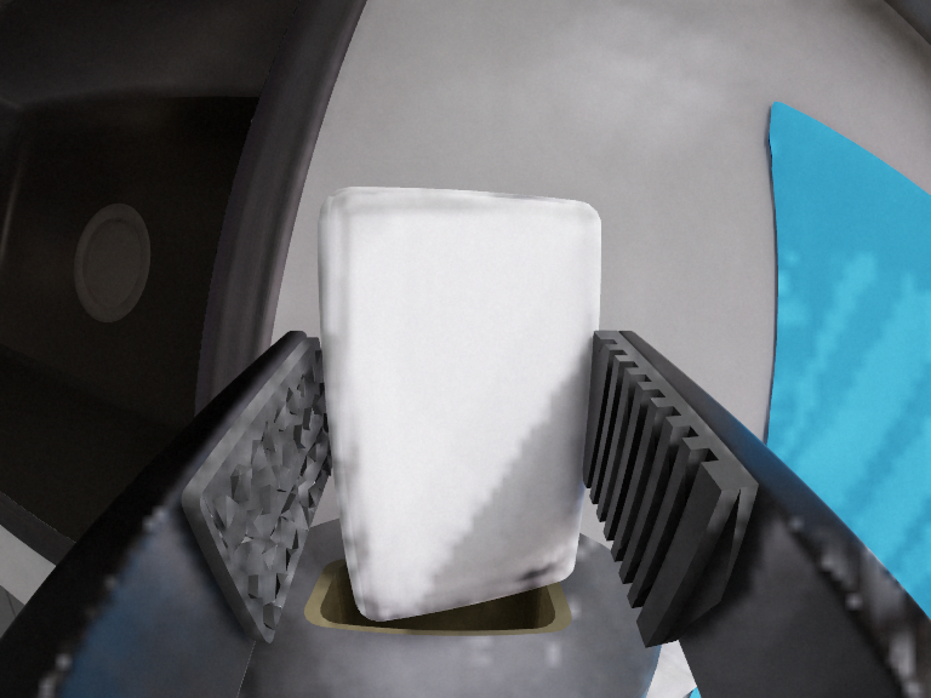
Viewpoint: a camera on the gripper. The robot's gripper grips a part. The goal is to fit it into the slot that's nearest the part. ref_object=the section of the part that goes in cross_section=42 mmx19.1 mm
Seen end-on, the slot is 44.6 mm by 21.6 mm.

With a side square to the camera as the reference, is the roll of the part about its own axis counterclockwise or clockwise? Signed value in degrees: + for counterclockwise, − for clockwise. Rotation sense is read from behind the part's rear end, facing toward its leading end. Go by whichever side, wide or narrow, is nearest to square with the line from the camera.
19
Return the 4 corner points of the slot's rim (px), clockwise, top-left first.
(340, 561), (540, 565), (559, 626), (313, 620)
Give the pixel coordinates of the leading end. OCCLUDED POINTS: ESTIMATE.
(462, 581)
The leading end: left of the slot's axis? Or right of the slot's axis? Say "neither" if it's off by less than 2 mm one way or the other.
Right
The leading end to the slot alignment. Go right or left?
Left
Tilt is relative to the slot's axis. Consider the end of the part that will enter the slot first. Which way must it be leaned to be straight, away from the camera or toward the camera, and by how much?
Toward the camera, 6°
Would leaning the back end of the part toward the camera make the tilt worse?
Yes
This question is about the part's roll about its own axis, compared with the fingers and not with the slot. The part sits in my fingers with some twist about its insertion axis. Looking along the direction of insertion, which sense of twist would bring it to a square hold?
Clockwise
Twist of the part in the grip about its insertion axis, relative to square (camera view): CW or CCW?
CCW
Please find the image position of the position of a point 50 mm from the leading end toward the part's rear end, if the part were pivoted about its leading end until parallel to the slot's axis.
(464, 320)
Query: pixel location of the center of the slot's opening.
(437, 595)
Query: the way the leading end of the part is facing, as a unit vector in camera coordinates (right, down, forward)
[0.00, 0.98, 0.20]
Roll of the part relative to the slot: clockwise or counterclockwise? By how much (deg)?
Counterclockwise, 19°
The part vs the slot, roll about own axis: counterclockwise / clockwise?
Counterclockwise
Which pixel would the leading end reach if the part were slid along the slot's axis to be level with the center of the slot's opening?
(462, 595)
